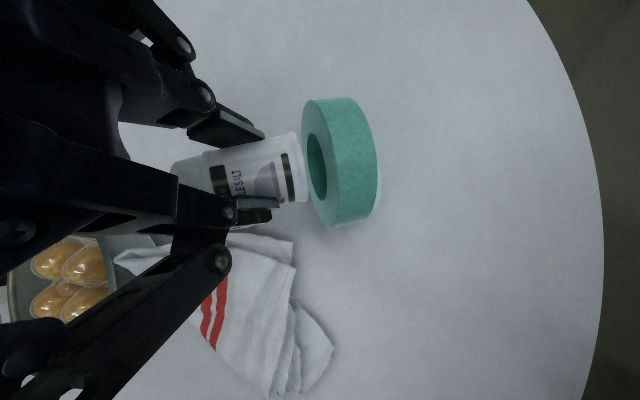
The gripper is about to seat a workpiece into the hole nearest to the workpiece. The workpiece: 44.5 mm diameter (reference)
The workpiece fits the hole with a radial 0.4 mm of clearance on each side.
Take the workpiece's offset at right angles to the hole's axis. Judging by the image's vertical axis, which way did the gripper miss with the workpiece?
Up
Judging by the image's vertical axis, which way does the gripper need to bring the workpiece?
Down
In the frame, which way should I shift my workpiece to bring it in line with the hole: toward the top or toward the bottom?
bottom
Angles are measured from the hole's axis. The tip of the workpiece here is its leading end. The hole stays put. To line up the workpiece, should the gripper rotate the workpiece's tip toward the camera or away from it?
Rotate the tip 2.5° away from the camera.
